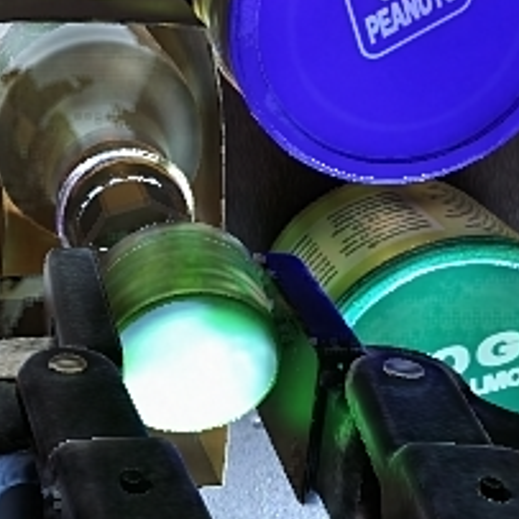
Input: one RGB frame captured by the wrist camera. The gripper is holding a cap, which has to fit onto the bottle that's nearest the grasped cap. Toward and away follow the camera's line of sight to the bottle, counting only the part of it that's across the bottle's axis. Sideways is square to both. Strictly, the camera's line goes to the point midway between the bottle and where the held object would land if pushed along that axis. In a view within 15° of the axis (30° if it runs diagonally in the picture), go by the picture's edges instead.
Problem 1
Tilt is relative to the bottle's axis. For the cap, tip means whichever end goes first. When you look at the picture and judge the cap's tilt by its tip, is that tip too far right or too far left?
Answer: The tip is too far right.

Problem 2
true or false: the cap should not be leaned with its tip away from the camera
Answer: false

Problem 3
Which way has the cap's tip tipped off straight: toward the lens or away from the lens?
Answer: Toward the lens, by 11°.

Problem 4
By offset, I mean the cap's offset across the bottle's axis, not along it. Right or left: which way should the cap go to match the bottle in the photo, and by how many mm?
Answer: Left, 2.8 mm

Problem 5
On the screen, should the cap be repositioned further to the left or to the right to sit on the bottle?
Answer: It should be repositioned further to the left.
